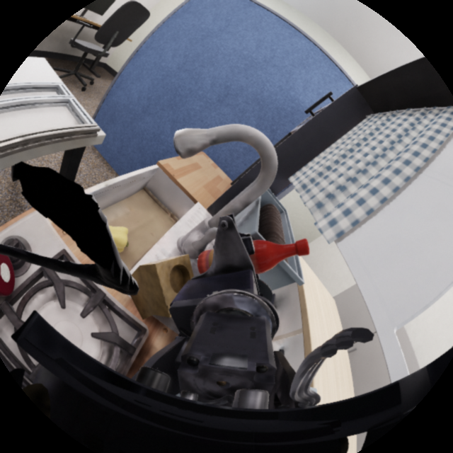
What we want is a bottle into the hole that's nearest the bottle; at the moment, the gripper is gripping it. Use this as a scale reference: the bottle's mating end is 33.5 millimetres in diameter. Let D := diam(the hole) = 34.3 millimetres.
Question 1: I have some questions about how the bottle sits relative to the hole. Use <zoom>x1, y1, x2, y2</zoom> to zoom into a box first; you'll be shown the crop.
<zoom>100, 140, 330, 370</zoom>
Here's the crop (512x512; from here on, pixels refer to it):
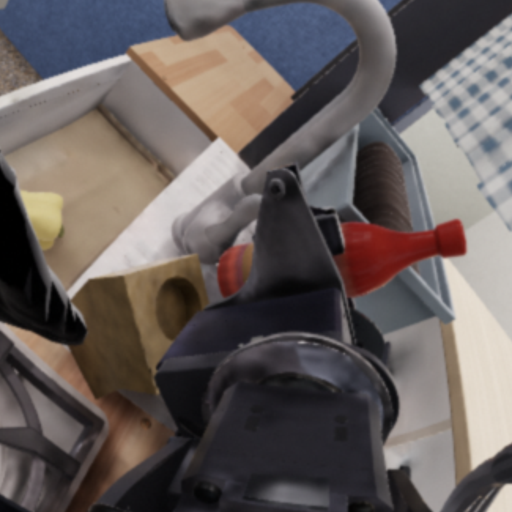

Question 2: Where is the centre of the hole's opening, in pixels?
(179, 309)

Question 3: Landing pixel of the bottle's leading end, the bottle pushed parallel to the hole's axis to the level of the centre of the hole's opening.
(197, 283)

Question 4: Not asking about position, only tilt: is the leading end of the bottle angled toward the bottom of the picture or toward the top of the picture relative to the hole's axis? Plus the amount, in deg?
1.8 degrees down

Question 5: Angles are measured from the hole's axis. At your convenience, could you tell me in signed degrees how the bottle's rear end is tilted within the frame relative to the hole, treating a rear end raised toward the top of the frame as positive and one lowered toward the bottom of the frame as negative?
+1.8°

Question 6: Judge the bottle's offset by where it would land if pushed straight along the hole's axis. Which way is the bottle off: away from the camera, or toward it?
away

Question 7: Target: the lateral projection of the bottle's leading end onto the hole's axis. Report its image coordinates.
(213, 307)

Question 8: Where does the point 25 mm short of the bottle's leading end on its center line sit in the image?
(274, 273)

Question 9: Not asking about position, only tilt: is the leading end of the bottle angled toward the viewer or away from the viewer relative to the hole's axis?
Toward

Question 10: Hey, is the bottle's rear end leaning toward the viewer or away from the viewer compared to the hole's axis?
Away

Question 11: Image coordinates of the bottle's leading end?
(230, 279)

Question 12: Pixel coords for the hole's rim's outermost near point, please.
(155, 312)
